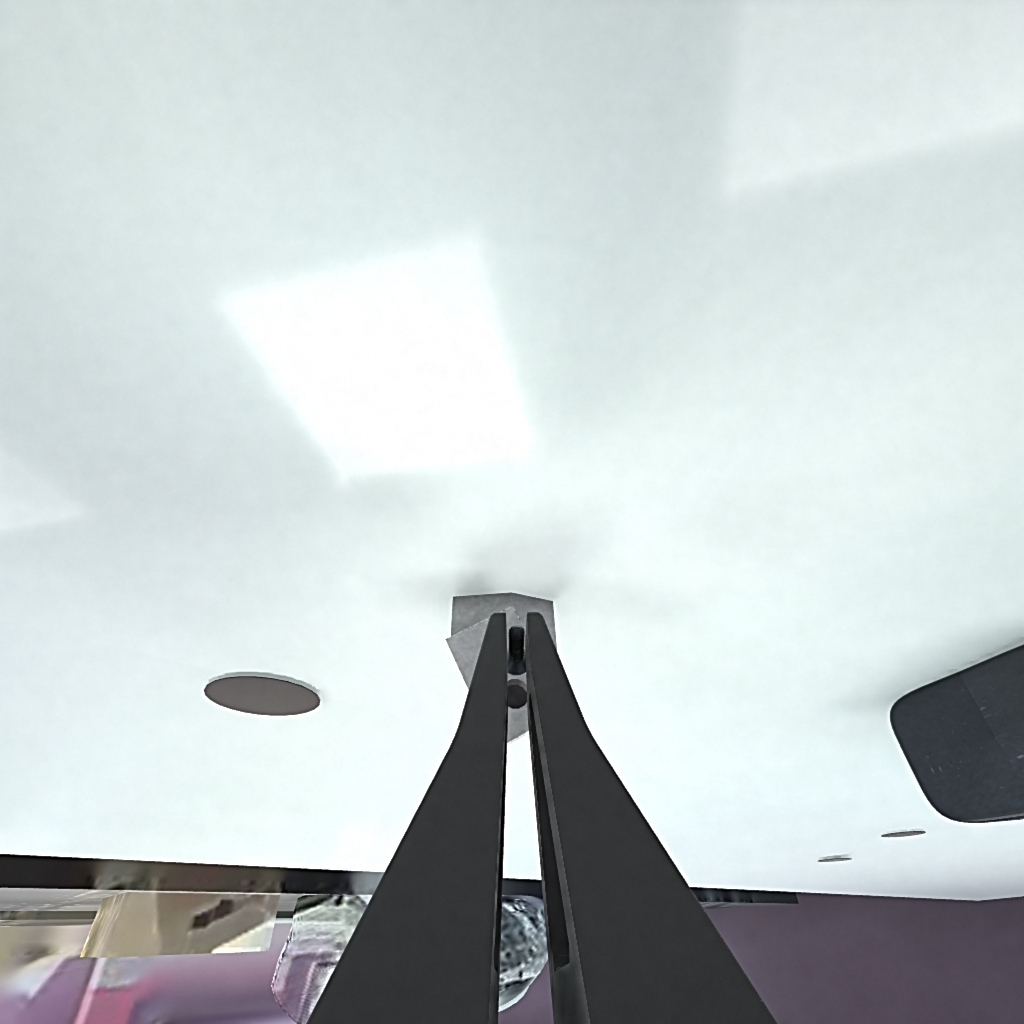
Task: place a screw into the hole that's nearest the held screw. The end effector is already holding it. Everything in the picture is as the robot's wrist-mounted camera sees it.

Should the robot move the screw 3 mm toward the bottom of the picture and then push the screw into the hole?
No. Swing the screw's back end 11° toward the bottom of the picture, pivoting on its leading end. Then make that move, and slide it straight in.
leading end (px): (515, 661)
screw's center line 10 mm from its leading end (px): (516, 644)
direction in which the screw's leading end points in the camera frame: [0.00, 0.61, 0.79]

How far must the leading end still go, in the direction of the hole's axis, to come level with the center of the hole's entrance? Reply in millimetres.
Unclear from nearly end-on: about 30 to 47 mm. A side view would settle it.
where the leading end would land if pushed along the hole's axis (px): (513, 683)
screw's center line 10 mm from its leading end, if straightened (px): (516, 652)
